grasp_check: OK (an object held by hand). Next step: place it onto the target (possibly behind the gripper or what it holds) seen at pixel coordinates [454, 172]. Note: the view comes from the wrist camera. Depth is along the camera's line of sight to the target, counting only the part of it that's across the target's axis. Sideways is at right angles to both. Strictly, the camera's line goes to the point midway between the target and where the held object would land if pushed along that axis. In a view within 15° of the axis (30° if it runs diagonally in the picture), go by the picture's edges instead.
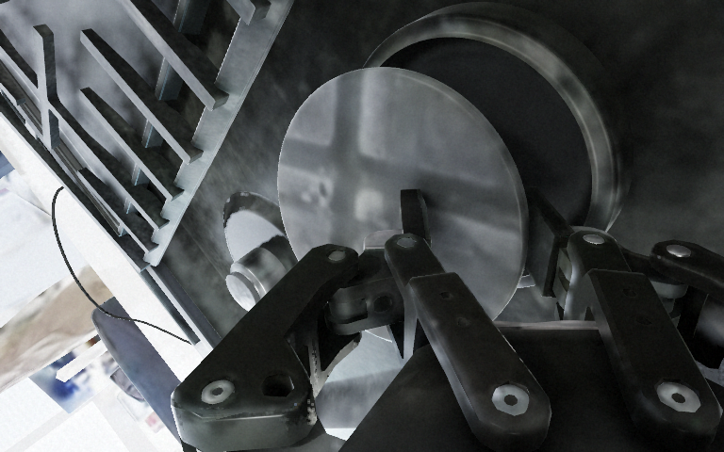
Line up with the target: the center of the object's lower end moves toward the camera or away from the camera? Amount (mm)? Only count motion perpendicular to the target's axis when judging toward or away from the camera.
10.8 mm toward
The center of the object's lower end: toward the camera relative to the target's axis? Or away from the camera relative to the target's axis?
Away
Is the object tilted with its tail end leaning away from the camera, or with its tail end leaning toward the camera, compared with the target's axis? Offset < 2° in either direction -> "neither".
Toward
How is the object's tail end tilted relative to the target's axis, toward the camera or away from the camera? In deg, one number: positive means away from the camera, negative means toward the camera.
-12
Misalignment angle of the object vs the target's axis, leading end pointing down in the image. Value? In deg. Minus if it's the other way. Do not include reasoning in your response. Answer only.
+6
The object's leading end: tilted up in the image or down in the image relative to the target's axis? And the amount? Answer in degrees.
6° down
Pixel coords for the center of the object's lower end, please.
[387, 215]
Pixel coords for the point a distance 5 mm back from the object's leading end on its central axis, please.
[380, 219]
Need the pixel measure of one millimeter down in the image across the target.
2.4
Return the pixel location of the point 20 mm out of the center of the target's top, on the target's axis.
[429, 193]
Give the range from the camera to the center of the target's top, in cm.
20.0 cm
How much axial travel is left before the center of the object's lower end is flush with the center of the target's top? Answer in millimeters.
34.7 mm
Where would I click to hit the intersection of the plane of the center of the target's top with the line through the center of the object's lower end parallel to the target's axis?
[434, 177]
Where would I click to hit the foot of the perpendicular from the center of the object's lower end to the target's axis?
[407, 211]
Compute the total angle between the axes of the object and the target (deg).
13
